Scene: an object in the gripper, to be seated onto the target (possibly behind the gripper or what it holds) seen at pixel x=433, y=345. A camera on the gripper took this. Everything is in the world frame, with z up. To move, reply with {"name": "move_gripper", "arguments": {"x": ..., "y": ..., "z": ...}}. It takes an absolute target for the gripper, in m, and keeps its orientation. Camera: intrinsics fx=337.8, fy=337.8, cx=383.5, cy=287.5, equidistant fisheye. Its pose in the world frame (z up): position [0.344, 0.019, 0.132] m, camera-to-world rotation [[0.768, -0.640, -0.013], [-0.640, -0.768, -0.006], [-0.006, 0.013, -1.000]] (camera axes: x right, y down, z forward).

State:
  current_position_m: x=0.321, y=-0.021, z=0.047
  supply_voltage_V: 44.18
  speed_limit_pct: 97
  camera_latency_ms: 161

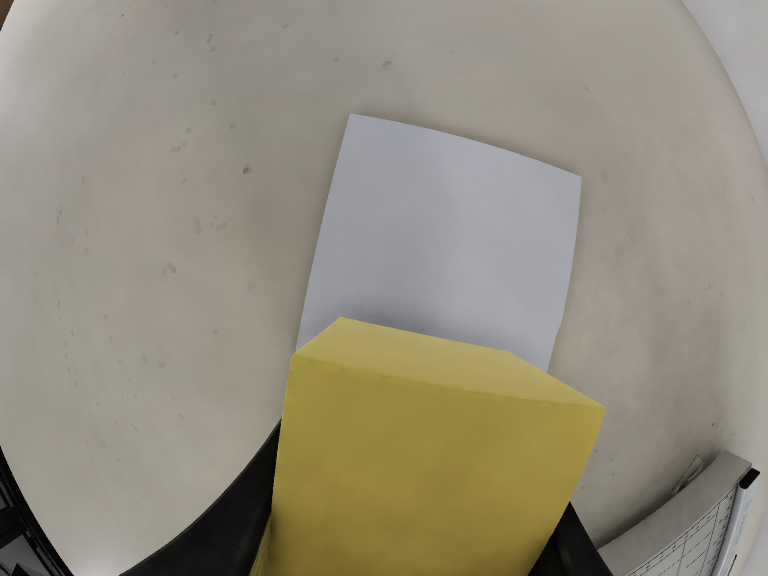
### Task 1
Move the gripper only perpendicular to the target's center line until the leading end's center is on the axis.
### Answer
{"name": "move_gripper", "arguments": {"x": 0.344, "y": -0.011, "z": 0.047}}
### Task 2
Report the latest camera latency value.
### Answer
161 ms
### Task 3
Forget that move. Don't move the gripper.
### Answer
{"name": "move_gripper", "arguments": {"x": 0.321, "y": -0.021, "z": 0.047}}
